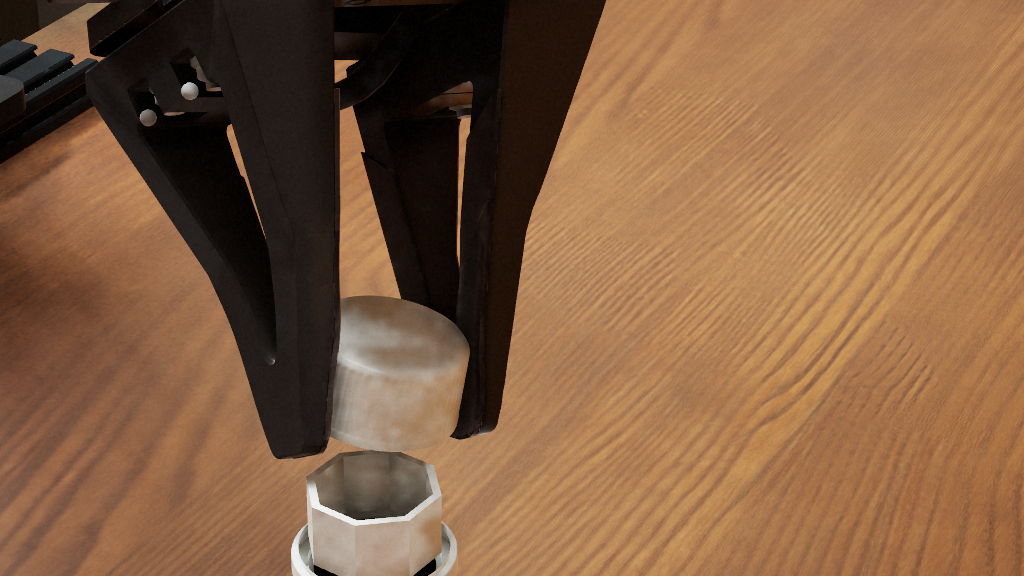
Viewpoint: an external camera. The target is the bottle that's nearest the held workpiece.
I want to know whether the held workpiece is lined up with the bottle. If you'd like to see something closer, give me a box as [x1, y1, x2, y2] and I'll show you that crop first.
[230, 236, 570, 576]
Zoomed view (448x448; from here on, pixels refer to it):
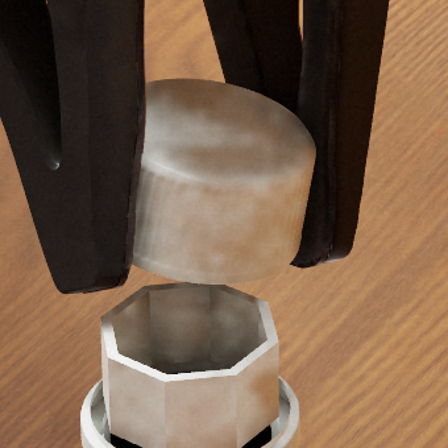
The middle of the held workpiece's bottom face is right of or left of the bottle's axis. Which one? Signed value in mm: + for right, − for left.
1
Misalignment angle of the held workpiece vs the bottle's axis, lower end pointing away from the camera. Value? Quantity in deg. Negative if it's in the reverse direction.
-1
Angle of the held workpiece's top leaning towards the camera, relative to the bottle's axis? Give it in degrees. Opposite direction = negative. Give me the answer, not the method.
-1
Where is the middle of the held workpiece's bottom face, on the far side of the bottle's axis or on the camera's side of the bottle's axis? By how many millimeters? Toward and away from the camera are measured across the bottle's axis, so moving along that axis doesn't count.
Far side, 16 mm
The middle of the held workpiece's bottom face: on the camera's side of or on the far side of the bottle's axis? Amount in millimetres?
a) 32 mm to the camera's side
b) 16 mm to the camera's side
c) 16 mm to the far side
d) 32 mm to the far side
c
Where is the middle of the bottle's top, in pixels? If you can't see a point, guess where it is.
(189, 329)
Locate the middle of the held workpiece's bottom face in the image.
(192, 226)
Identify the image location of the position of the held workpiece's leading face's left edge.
(84, 211)
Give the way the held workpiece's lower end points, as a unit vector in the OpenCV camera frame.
[-0.19, 0.87, 0.46]
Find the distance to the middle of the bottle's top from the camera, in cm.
42.2 cm
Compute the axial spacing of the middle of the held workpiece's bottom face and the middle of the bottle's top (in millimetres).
6 mm
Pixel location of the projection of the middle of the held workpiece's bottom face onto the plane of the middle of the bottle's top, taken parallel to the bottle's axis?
(193, 264)
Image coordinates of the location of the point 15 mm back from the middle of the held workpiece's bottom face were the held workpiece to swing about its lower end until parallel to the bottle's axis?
(191, 132)
